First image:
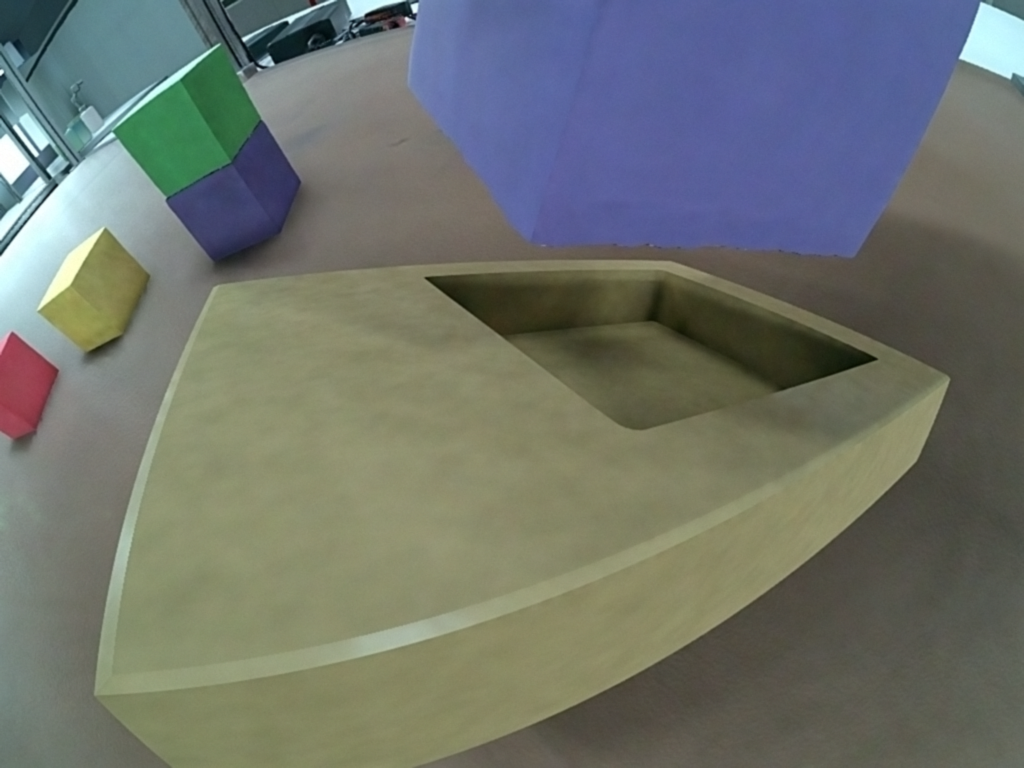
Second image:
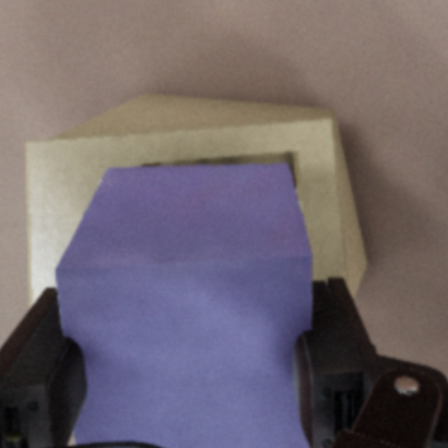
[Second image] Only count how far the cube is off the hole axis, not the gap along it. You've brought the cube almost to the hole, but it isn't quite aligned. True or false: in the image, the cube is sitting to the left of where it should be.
True
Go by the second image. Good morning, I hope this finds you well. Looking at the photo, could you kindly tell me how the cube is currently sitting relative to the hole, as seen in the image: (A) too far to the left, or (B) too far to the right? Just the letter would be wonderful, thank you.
A
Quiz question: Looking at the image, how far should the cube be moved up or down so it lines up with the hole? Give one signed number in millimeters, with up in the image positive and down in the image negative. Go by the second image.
-2.1 mm
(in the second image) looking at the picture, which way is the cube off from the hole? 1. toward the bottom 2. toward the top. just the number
2
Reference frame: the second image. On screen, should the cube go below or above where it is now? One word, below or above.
below
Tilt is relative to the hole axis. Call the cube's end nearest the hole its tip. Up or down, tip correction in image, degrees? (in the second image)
Down 23°
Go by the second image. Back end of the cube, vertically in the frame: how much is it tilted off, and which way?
23°, down
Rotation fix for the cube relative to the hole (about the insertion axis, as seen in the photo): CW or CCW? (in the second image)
CCW
